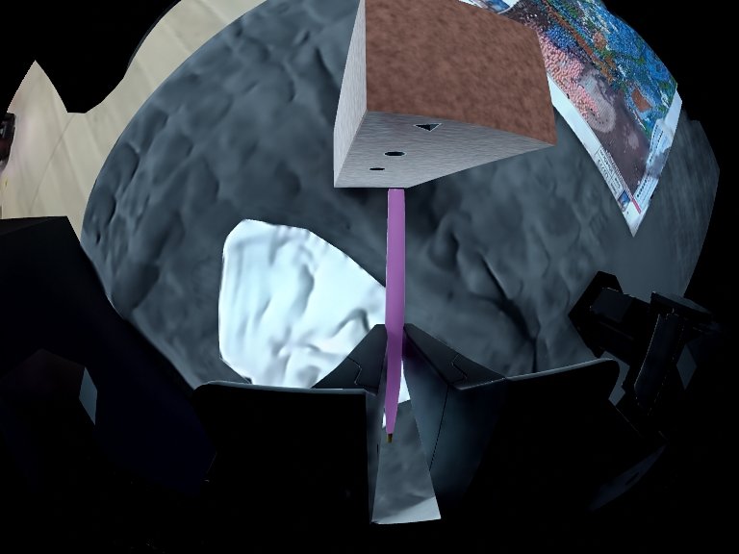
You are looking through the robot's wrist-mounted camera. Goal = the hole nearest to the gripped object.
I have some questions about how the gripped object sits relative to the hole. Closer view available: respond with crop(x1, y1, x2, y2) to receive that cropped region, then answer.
crop(320, 120, 470, 270)
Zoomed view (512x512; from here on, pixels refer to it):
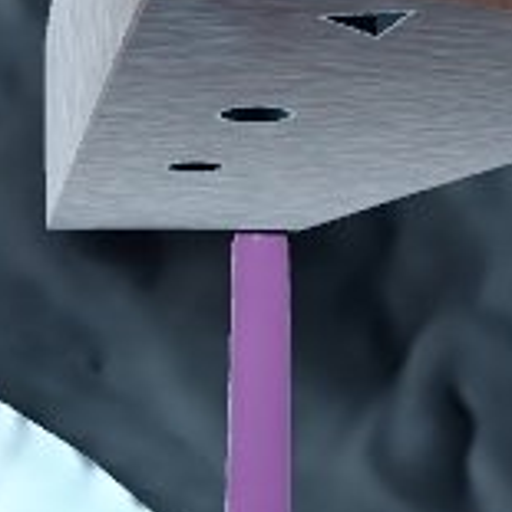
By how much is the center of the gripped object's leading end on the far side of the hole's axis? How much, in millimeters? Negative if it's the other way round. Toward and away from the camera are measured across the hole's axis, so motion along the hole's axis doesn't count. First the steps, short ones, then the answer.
Leading end at (260, 234), hole at (255, 114)
Gap along the axis ≈ 12.9 mm
Pushed straight in, it lands at (257, 107)
Its miss has a component of 7.6 px toward the camera
Scale that way ≈ 2.3 px/mm
Offset = 7.6 / 2.3 = 3.3 mm
So: -3.3
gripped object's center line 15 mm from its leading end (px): (259, 385)
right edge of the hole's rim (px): (291, 114)
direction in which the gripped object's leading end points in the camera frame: [-0.01, -0.95, -0.31]
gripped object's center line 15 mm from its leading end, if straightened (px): (261, 386)
